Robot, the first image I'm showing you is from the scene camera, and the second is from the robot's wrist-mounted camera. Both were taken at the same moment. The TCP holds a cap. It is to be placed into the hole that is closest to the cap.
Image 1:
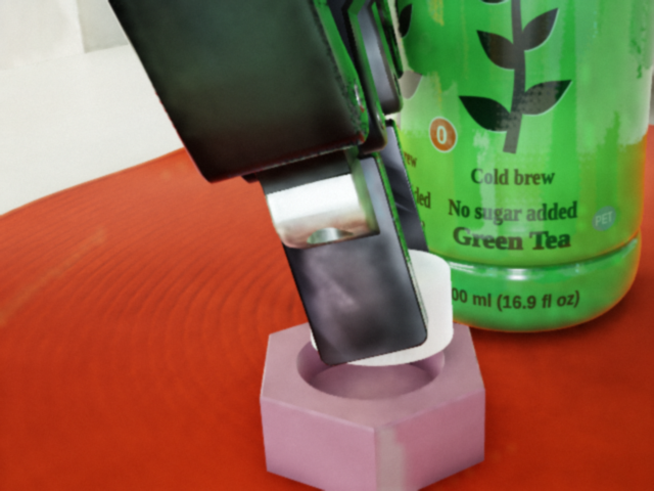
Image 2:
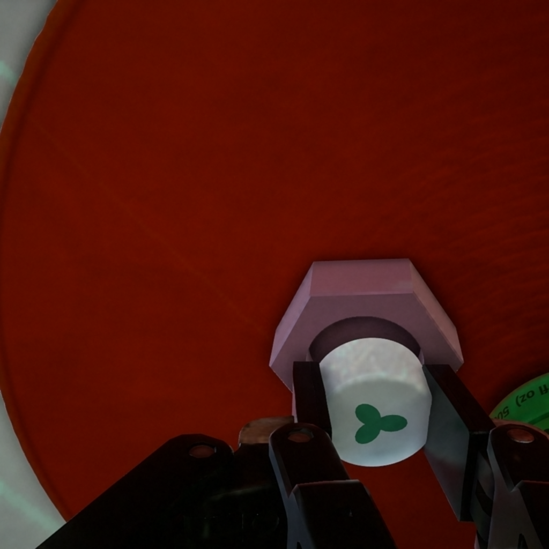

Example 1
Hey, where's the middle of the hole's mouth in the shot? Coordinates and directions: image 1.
[370, 358]
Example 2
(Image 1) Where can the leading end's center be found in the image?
[381, 338]
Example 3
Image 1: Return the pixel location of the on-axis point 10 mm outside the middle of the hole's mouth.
[368, 317]
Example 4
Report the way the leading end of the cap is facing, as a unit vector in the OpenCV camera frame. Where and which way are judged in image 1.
[0.07, 0.96, 0.28]
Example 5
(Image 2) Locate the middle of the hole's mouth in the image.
[364, 365]
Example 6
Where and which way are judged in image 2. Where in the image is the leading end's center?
[367, 383]
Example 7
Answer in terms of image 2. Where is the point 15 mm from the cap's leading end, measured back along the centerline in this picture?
[376, 420]
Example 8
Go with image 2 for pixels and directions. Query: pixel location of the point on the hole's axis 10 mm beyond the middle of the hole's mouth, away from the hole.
[364, 388]
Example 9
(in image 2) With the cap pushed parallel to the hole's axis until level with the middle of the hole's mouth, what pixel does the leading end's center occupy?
[367, 373]
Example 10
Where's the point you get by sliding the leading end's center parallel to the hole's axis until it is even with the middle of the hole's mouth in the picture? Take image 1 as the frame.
[382, 356]
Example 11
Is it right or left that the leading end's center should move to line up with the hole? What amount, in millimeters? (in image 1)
Left, 2.7 mm
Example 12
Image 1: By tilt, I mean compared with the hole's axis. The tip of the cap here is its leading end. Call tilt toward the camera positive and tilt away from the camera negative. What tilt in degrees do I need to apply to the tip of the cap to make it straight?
-7°
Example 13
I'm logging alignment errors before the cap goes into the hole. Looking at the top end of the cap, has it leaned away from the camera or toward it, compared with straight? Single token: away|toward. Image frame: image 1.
away
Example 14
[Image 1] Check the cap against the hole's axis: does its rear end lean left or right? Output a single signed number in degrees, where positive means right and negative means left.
-1
